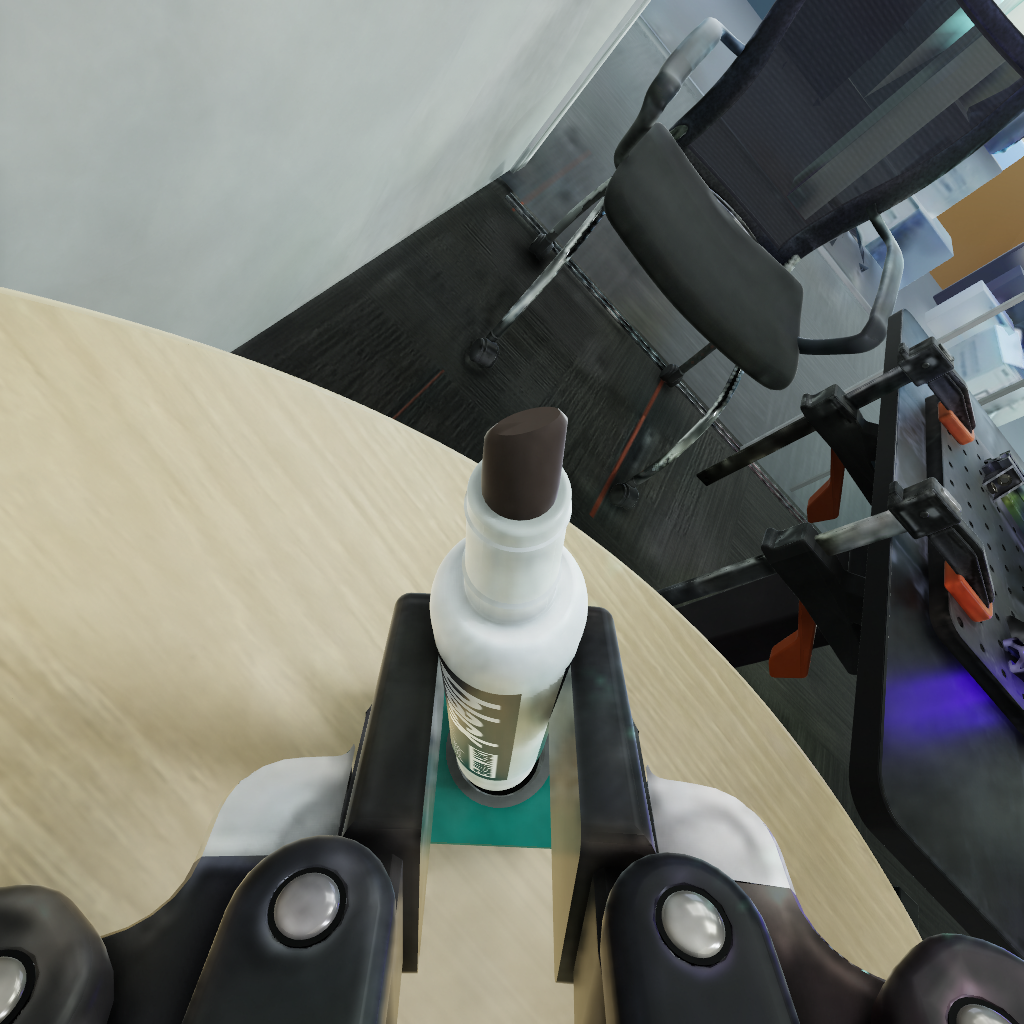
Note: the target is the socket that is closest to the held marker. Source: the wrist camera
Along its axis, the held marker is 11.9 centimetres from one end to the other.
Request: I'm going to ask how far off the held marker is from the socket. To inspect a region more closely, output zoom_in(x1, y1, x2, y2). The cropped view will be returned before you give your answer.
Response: zoom_in(390, 670, 590, 870)
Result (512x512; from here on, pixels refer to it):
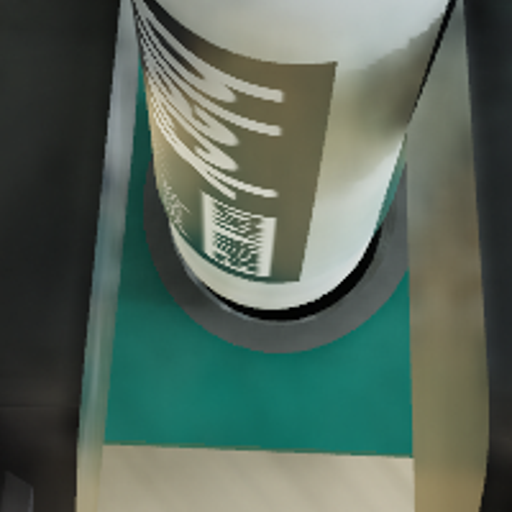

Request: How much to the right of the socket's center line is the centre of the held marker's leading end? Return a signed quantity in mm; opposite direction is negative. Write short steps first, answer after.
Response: Leading end at (272, 197), socket at (282, 200)
Gap along the axis ≈ 1.6 mm
Pushed straight in, it lands at (272, 198)
Its miss has a component of 9.7 px left
Scale that way ≈ 11.17 px/mm
Offset = 9.7 / 11.17 = 0.9 mm
So: -0.9

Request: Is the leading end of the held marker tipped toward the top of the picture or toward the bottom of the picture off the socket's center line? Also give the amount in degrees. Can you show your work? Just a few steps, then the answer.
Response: Leading end at (272, 197)
50 mm back along its center line: (288, 51)
If it were straight, that would be at (273, 152)
The difference has a component of 101.1 px toward the top of the picture
At about 17.01 px/mm, that's 101.1 / 17.01 = 5.9 mm
Its rear end leans asin(5.9 / 50) = 7° that way, so its leading end points toward the bottom of the picture
So: 7° down

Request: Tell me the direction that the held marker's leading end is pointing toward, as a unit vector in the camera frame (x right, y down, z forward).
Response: [-0.04, 0.50, 0.86]
